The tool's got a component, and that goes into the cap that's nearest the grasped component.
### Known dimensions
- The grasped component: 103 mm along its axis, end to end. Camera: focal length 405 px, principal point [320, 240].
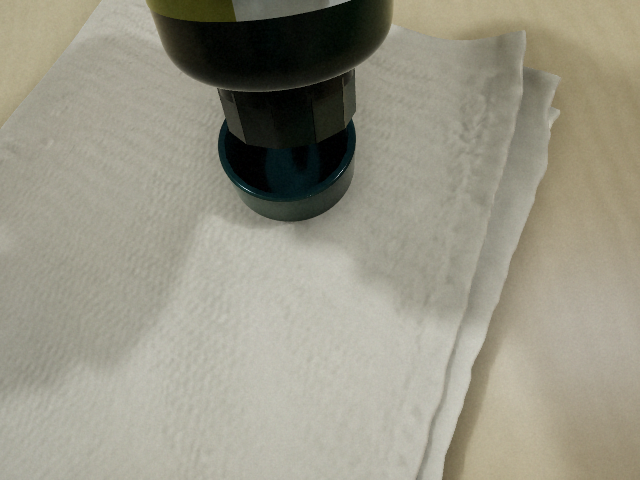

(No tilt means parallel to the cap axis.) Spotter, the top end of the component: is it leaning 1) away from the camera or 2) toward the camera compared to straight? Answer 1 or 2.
1

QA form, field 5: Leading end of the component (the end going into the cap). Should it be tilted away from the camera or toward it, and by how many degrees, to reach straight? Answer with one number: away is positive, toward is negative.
25°

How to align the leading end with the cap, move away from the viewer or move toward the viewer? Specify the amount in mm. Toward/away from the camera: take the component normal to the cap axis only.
toward, 1.1 mm

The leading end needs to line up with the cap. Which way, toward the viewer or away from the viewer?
toward

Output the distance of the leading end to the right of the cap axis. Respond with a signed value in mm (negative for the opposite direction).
2.8

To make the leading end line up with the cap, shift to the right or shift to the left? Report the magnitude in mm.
left, 2.8 mm

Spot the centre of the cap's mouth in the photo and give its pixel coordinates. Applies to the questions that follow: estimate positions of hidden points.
[286, 137]

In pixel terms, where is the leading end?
[291, 112]

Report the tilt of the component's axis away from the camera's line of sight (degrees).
62°

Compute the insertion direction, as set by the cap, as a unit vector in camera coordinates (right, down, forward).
[0.06, 0.32, 0.94]

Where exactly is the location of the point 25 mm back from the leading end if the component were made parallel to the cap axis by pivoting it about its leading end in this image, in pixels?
[275, 34]

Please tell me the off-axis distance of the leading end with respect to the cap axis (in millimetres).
3.0 mm
